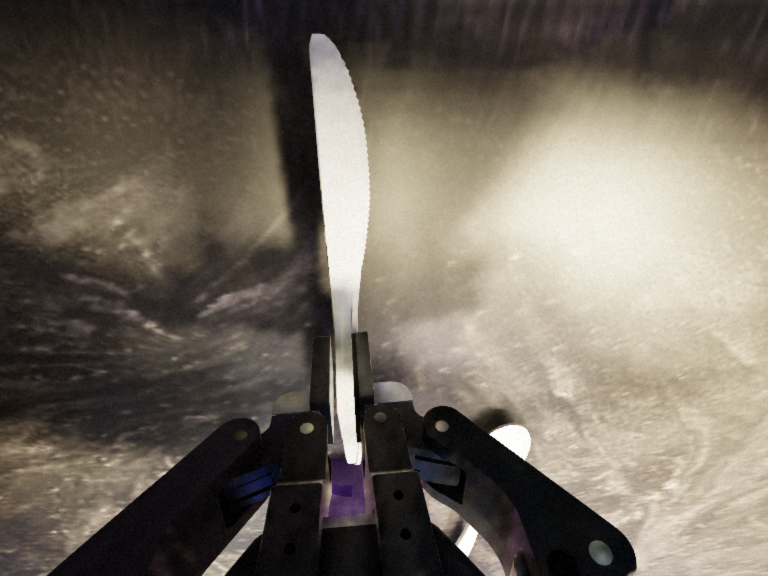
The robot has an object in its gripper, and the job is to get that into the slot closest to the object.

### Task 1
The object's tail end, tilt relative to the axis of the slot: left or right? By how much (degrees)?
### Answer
8° left

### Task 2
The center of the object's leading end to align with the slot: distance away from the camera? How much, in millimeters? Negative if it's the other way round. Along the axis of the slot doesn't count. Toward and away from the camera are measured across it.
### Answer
0.9

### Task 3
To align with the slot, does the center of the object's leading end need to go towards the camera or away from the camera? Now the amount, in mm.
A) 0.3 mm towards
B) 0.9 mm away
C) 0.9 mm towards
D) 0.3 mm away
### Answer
B

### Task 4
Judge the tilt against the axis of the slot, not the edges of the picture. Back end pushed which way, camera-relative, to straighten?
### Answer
Away from the camera.

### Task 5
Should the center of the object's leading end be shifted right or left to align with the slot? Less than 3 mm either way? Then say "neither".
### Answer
Left
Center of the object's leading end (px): [353, 462]
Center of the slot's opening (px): [340, 491]
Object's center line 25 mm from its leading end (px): [352, 425]
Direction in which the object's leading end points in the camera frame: [-0.01, 0.88, 0.48]
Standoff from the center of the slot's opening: 23.6 mm
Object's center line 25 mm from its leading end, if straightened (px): [360, 425]
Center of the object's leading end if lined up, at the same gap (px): [345, 459]
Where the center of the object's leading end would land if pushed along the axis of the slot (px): [348, 493]
